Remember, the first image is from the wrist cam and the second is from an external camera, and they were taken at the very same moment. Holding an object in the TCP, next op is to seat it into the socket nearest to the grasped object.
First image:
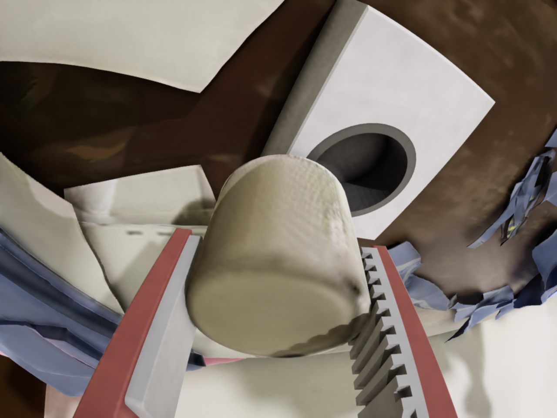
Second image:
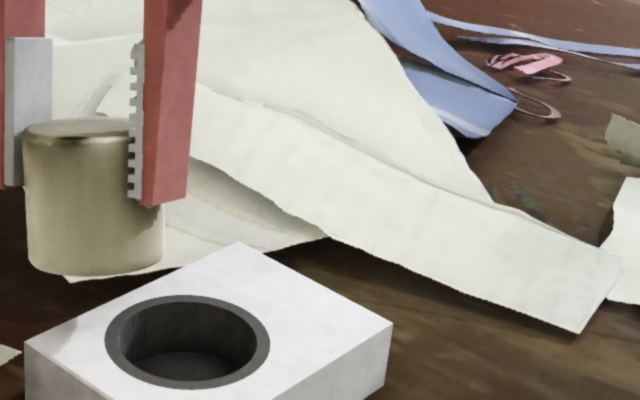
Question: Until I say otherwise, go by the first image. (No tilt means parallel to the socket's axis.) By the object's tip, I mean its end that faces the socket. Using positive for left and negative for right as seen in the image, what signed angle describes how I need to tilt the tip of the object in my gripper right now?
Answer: 5°
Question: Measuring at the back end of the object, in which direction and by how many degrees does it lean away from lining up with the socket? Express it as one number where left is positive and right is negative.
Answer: +5°
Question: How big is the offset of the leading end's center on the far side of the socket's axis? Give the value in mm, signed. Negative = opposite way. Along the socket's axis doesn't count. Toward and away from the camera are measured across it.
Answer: -14
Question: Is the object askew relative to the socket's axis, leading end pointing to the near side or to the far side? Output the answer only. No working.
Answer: far side
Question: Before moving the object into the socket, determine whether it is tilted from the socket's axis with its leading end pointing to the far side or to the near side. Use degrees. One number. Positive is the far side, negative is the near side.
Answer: 14
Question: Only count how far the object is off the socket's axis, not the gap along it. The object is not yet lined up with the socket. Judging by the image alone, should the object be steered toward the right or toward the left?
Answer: Toward the right
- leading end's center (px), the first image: [282, 210]
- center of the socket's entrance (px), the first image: [359, 177]
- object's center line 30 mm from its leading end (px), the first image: [278, 294]
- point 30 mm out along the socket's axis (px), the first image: [388, 245]
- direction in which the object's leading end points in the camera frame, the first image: [0.04, -0.60, 0.80]
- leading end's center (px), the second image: [97, 258]
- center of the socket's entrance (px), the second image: [188, 339]
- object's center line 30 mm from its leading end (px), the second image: [93, 154]
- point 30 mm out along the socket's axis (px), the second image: [193, 246]
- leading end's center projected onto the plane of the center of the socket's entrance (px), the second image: [97, 306]
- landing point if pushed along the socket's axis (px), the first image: [276, 174]
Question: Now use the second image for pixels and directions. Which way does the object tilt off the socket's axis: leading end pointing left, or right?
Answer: right
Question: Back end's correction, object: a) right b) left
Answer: a
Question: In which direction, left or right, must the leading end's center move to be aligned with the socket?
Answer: right
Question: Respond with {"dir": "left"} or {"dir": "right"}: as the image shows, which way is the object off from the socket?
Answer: {"dir": "left"}
